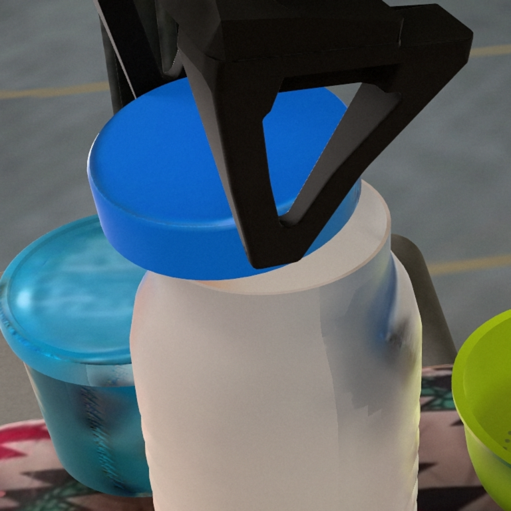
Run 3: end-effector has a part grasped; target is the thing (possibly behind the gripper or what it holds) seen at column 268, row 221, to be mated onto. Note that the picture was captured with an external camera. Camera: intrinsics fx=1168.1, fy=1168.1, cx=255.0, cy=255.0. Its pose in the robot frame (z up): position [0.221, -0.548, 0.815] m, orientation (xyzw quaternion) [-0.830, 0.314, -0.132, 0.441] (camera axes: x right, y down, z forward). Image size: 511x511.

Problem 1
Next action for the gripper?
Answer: Tilt the part's upper end 4.0 degrees right and 5.6 degrees away from the camera, pivoting on its leading end. Move the part 10.9 mm right and 5.5 mm toward the camera. Then guide it straight on.
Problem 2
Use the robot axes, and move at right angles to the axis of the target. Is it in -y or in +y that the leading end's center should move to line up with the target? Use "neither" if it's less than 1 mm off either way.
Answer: -y
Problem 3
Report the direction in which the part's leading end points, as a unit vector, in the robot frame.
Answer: [0.12, 0.04, -0.99]
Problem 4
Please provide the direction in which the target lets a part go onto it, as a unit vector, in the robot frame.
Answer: [0.00, 0.00, -1.00]
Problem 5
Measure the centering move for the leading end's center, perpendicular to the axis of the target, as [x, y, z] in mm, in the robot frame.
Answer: [5.4, -10.9, 0.0]
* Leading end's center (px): (229, 191)
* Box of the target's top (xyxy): [148, 159, 390, 294]
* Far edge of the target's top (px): (262, 159)
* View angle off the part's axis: 52.7 degrees
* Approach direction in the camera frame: [0.06, 0.82, 0.58]
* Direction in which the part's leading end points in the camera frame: [0.12, 0.75, 0.65]
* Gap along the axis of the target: 8.1 mm
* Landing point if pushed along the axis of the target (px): (231, 213)
